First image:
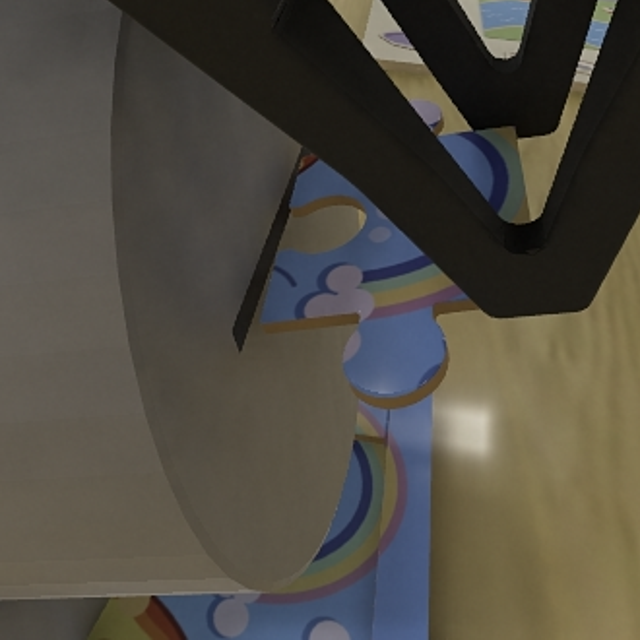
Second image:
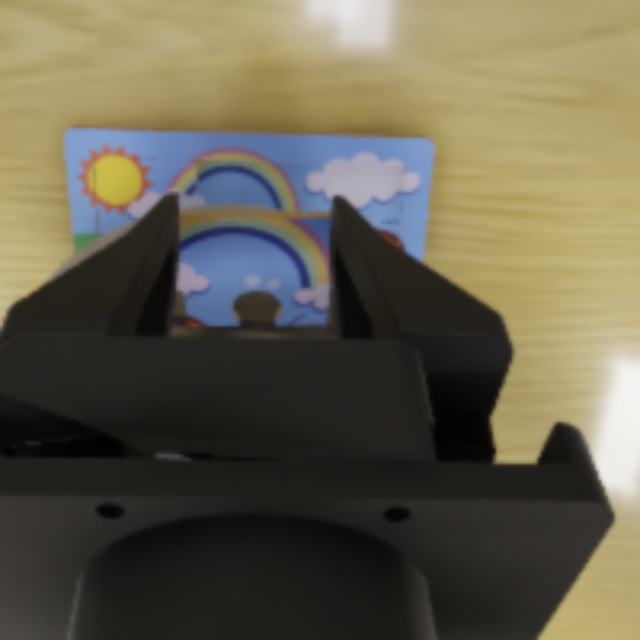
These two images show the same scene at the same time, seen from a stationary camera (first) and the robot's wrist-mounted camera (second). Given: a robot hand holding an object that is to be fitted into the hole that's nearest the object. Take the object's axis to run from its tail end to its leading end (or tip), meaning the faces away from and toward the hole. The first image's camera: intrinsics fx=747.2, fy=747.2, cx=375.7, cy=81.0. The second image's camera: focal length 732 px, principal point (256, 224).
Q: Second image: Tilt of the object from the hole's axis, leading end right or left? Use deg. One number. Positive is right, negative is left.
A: 1
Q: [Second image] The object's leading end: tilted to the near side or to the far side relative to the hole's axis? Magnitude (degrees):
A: Far side, 1°
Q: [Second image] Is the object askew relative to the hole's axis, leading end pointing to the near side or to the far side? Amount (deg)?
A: Far side, 1°
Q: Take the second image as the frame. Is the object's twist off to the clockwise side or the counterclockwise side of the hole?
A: counterclockwise
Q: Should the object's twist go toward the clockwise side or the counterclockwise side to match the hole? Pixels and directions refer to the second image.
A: clockwise
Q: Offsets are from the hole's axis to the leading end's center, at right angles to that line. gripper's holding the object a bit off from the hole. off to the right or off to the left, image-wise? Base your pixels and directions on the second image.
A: to the right
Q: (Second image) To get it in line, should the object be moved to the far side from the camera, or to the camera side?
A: To the far side from the camera, 2.6 mm.
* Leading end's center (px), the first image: (285, 233)
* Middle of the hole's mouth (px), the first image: (288, 200)
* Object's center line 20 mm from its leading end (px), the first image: (396, 217)
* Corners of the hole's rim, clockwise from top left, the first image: (318, 103), (322, 120), (240, 354), (231, 330)
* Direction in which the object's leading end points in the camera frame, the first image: [-0.97, 0.17, 0.17]
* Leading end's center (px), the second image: (257, 323)
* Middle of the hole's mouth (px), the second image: (218, 323)
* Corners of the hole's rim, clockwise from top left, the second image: (103, 310), (339, 326), (339, 337), (99, 320)
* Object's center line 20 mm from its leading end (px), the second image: (256, 275)
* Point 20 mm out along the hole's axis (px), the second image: (216, 276)
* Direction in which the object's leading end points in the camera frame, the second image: [0.02, 0.77, 0.64]
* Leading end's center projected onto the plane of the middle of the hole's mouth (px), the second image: (257, 328)
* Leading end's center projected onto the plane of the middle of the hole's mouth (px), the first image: (273, 234)
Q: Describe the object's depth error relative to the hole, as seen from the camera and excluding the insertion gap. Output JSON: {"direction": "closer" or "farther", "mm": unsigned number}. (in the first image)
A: {"direction": "closer", "mm": 10.6}
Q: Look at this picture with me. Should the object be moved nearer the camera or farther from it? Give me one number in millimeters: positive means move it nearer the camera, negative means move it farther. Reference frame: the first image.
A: -10.6 mm
